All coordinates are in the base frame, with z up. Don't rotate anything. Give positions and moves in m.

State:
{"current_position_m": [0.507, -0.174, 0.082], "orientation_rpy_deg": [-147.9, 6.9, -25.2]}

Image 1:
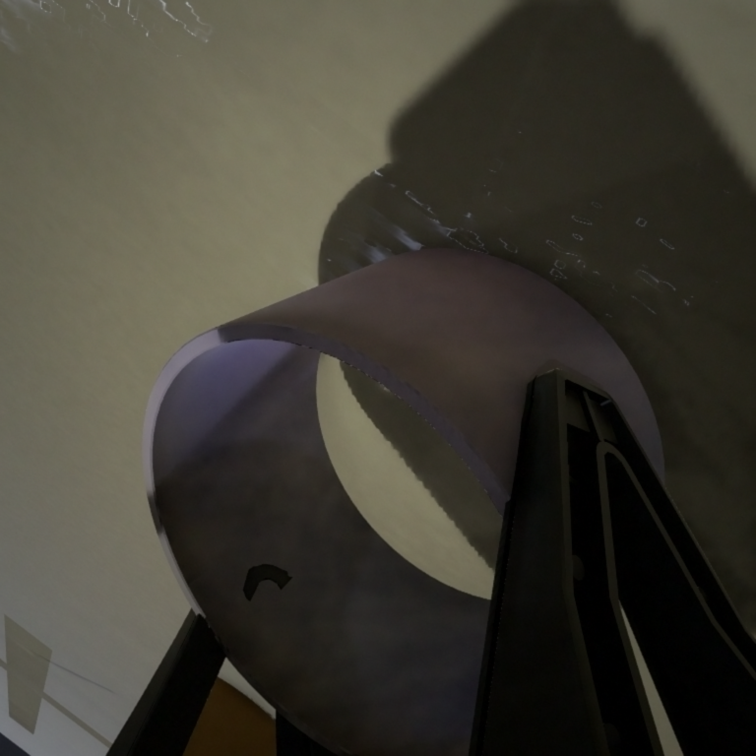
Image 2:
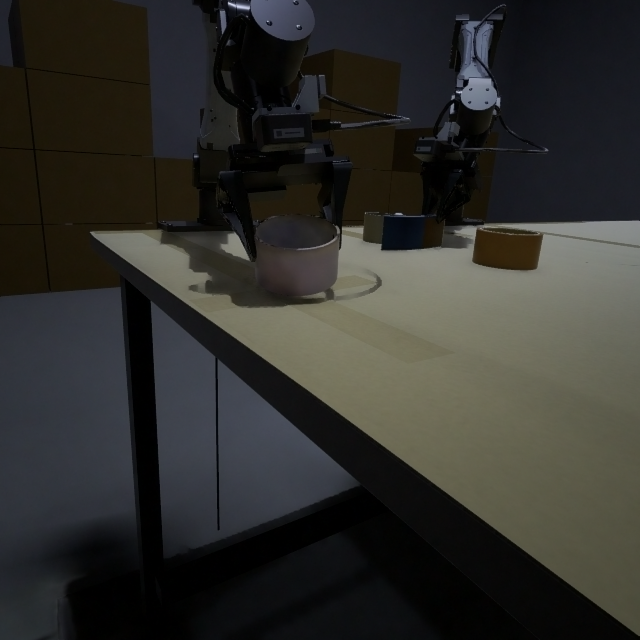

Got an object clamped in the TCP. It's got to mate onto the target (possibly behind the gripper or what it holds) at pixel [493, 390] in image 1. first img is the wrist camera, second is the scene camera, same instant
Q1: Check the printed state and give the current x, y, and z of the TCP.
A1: [0.507, -0.174, 0.082]
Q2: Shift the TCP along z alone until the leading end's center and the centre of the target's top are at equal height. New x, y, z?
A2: [0.507, -0.174, 0.066]
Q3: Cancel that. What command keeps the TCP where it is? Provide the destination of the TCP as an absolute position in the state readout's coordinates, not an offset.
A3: [0.507, -0.174, 0.082]
